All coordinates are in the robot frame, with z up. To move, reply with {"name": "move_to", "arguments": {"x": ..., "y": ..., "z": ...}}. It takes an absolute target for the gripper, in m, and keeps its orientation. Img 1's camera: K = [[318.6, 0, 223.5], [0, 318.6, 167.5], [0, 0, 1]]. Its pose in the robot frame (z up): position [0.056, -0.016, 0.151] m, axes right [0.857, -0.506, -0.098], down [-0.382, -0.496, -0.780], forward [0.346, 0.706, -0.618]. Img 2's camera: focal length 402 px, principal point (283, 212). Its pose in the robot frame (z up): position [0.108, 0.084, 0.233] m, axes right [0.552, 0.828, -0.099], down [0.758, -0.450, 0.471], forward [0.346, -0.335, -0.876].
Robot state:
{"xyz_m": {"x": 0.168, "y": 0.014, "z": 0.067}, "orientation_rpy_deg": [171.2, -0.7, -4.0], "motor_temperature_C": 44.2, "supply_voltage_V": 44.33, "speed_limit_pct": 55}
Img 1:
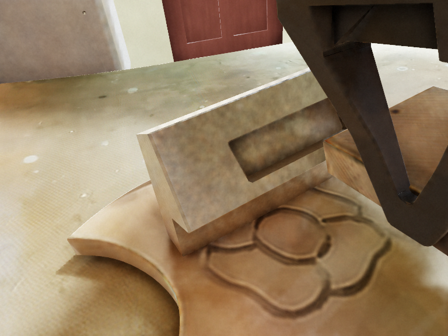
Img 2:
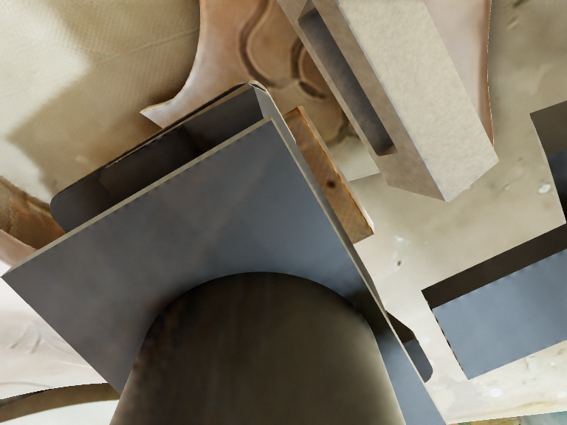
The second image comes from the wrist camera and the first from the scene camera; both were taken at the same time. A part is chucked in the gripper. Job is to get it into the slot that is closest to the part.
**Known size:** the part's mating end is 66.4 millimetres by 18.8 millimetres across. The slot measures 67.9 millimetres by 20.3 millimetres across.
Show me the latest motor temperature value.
44.2 C
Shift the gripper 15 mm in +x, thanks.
{"name": "move_to", "arguments": {"x": 0.183, "y": 0.014, "z": 0.067}}
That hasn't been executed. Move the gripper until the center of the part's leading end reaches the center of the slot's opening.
{"name": "move_to", "arguments": {"x": 0.140, "y": 0.034, "z": 0.065}}
